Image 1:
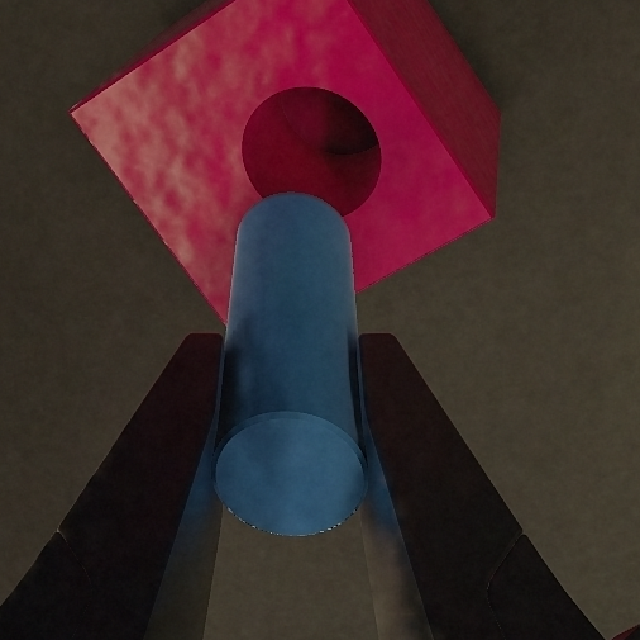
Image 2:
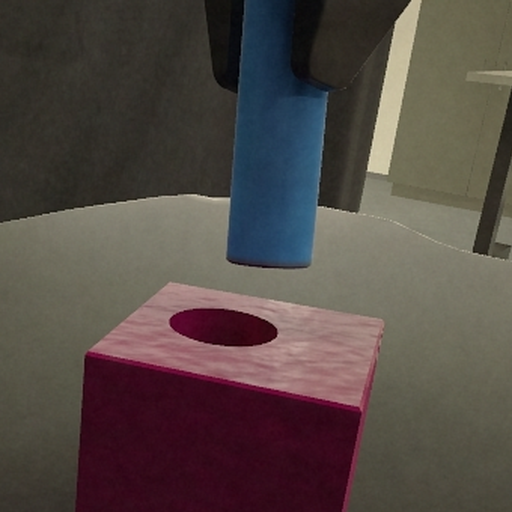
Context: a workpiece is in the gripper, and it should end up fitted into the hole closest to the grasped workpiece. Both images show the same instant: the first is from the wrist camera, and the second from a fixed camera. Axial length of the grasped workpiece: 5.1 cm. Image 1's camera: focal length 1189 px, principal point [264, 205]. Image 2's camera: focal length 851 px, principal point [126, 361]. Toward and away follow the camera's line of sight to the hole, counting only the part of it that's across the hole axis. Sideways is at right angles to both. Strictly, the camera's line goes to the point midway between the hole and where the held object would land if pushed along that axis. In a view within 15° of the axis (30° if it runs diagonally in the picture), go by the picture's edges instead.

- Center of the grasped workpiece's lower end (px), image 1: [293, 242]
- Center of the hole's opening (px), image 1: [310, 155]
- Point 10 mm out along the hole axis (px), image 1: [299, 179]
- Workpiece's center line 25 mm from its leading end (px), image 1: [290, 340]
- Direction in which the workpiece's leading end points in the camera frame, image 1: [0.03, -0.45, 0.89]
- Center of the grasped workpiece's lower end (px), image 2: [268, 264]
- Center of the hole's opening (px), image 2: [223, 326]
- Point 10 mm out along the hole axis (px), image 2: [229, 274]
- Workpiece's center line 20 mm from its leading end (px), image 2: [277, 155]
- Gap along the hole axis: 11.2 mm
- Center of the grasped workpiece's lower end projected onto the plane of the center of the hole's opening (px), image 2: [260, 320]
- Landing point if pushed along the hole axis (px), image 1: [306, 212]
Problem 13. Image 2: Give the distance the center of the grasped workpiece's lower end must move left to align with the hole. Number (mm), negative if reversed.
+6.9
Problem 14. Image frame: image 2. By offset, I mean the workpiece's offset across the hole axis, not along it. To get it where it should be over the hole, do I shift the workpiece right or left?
left
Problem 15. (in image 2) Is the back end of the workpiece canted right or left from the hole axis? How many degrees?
3.1 deg left
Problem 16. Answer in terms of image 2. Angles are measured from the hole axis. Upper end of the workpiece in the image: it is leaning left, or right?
left
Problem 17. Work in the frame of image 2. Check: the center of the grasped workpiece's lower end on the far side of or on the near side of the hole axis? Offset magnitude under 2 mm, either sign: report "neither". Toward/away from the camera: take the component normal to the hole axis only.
Far side
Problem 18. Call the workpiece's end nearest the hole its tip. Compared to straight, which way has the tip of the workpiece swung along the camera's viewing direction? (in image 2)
Toward the camera
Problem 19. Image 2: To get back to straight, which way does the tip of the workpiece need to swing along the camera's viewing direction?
Away from the camera
